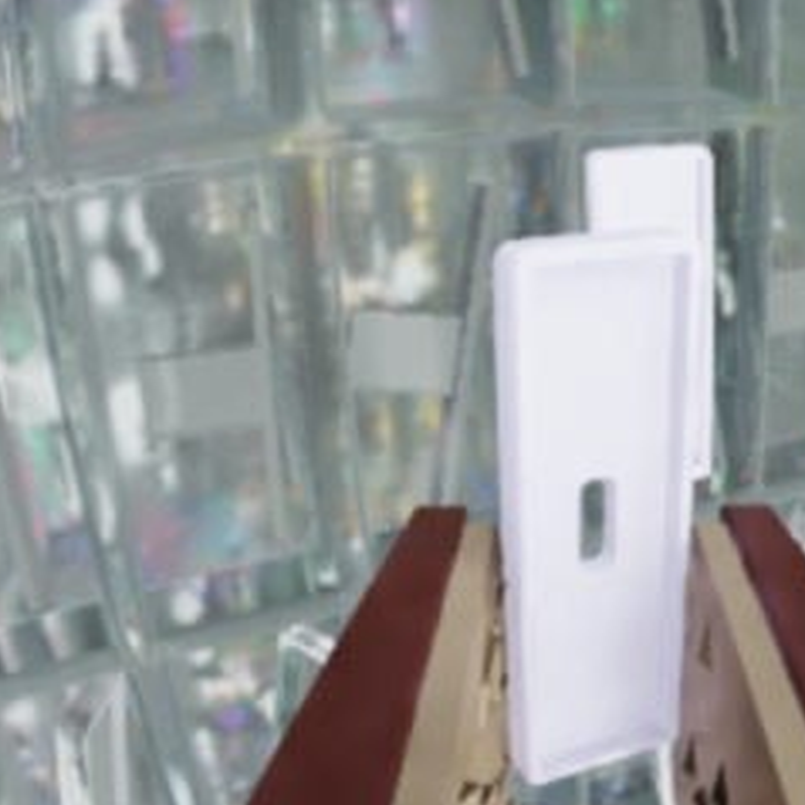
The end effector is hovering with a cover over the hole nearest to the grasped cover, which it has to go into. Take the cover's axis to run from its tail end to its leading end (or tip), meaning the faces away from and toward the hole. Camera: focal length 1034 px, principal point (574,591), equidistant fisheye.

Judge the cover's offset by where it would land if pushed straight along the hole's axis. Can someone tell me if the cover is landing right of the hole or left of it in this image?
It's landing left of it.

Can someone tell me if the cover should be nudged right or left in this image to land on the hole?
It should be nudged right.
